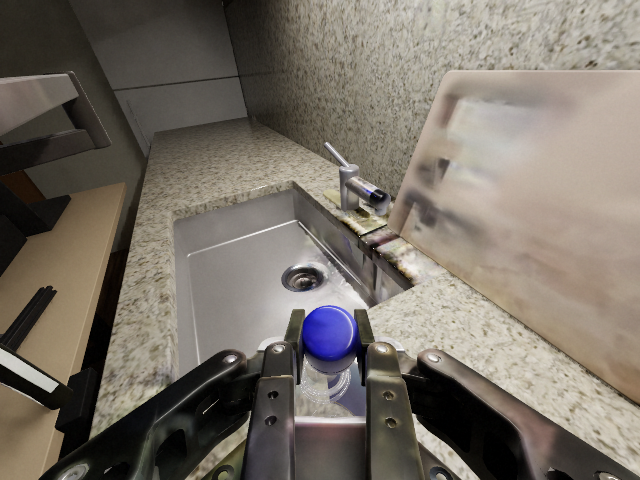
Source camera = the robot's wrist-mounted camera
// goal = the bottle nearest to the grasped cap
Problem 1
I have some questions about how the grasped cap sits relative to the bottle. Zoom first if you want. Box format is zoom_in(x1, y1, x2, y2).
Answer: zoom_in(280, 290, 410, 420)
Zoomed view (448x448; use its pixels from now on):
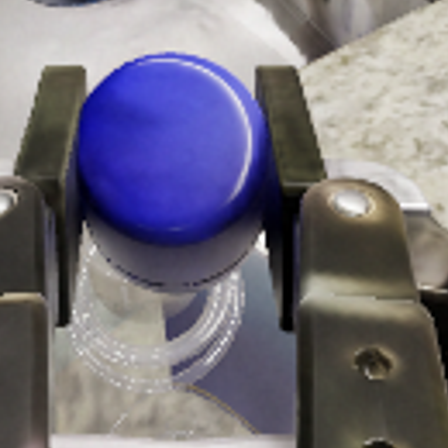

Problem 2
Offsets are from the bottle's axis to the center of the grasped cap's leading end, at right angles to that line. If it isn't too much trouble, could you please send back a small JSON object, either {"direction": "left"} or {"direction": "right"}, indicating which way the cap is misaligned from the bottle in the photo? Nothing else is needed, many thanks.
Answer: {"direction": "right"}

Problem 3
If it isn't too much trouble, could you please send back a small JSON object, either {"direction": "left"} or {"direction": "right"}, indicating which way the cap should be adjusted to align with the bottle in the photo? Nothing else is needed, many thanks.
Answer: {"direction": "left"}

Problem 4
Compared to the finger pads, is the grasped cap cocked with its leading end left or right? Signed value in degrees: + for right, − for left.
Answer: 2

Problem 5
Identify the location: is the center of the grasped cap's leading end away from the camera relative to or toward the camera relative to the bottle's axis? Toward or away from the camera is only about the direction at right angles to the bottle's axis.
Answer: toward

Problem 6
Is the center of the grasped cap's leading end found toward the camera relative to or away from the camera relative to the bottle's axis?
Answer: toward

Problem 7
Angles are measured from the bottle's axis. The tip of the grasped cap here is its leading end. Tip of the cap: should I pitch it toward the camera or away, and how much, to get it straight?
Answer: Toward, 10°

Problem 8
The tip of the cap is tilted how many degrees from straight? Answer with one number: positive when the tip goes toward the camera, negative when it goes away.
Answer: -10°

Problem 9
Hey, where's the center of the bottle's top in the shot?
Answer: (140,215)

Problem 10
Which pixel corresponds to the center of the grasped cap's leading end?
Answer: (174,195)

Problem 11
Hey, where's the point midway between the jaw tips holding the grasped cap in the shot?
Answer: (169,120)

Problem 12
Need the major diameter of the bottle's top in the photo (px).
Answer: 145 px

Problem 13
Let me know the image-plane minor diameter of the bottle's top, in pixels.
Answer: 135 px

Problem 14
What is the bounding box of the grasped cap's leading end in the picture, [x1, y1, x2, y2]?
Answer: [83, 109, 266, 295]

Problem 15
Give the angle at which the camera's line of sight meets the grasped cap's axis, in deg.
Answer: 21 degrees

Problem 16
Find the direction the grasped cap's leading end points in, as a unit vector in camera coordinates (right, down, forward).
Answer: [0.07, 0.70, 0.71]

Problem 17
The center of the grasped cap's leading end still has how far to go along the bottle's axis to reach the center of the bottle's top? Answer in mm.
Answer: 8.7 mm

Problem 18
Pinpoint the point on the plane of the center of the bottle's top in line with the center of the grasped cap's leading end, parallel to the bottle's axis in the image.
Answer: (177,223)

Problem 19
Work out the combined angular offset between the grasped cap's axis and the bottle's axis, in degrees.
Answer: 10 degrees
